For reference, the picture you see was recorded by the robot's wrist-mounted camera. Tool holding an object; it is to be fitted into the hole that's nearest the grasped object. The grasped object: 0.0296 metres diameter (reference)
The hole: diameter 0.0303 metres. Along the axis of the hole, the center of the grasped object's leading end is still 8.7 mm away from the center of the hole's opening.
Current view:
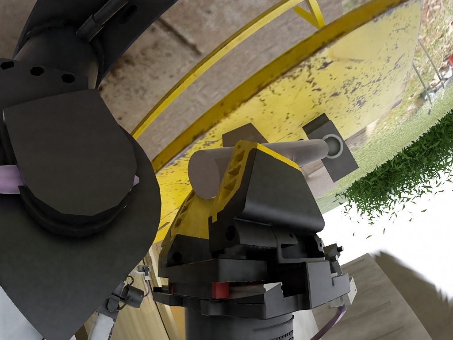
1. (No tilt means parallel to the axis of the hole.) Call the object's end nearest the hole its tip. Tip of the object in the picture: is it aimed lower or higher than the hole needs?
higher
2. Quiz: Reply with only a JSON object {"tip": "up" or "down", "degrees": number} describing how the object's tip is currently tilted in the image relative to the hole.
{"tip": "up", "degrees": 4}
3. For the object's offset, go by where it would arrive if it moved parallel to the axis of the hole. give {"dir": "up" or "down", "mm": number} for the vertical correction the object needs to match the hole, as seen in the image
{"dir": "up", "mm": 5.0}
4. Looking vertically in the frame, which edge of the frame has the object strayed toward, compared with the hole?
The bottom edge
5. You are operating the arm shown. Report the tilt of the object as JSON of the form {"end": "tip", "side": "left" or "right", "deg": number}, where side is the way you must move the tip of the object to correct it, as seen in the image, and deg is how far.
{"end": "tip", "side": "left", "deg": 17}
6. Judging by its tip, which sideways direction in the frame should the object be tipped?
Left
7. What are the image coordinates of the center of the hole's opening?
[331, 146]
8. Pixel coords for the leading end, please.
[319, 149]
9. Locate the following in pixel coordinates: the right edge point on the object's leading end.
[328, 149]
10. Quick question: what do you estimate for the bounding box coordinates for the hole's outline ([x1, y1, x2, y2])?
[322, 136, 341, 156]
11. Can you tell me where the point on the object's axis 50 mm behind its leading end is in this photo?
[308, 151]
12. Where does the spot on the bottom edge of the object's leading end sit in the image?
[319, 159]
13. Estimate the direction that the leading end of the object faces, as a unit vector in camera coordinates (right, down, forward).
[0.69, -0.15, 0.71]
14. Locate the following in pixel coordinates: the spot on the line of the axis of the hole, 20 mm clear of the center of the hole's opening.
[332, 146]
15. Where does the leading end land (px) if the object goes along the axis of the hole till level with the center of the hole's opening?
[319, 149]
